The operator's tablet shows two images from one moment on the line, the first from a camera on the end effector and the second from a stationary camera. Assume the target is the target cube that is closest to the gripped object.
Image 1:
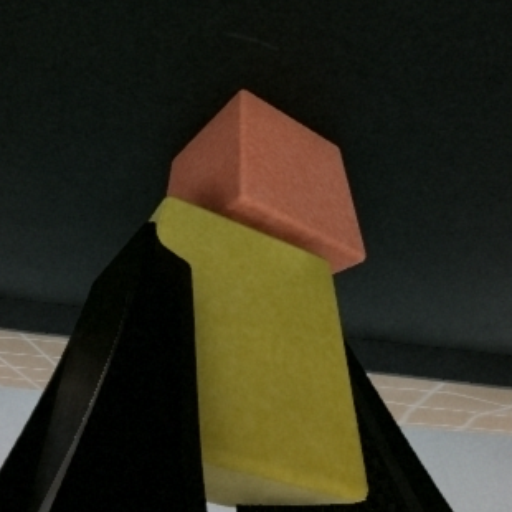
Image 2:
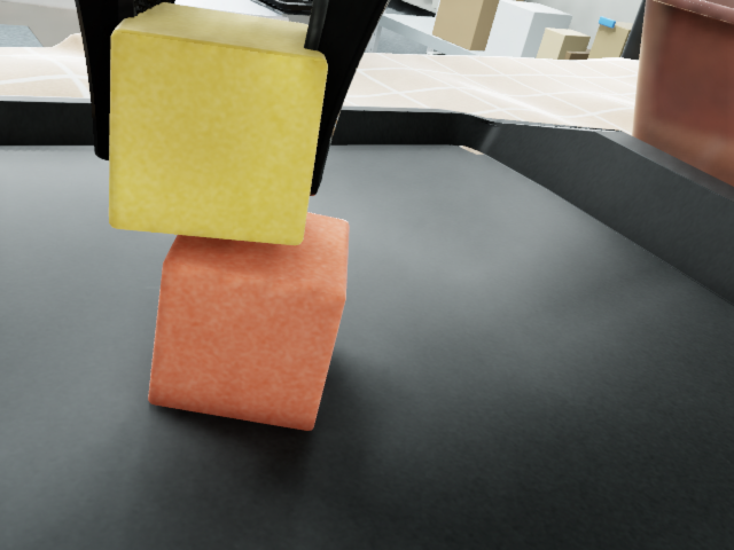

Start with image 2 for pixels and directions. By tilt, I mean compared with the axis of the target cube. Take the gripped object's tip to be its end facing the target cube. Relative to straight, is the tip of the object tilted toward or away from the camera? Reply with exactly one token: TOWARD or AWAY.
TOWARD
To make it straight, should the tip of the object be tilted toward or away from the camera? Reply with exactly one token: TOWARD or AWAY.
AWAY
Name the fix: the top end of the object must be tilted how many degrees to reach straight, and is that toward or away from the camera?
2 degrees toward the camera
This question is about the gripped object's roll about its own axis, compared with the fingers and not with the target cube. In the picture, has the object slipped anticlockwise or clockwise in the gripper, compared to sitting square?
anticlockwise
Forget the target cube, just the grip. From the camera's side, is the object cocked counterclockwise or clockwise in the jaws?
counterclockwise
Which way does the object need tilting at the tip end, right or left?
Left
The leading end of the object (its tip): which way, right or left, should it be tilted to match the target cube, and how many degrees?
Left, 3°
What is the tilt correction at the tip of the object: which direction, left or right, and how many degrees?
Left, 3°
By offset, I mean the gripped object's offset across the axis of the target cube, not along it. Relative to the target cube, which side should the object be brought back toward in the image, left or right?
Right
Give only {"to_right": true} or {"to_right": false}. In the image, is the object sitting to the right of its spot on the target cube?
{"to_right": false}
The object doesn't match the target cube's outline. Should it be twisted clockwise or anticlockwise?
clockwise
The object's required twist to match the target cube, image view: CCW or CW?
CW
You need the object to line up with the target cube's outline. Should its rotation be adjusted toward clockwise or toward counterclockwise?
It should be adjusted toward clockwise.
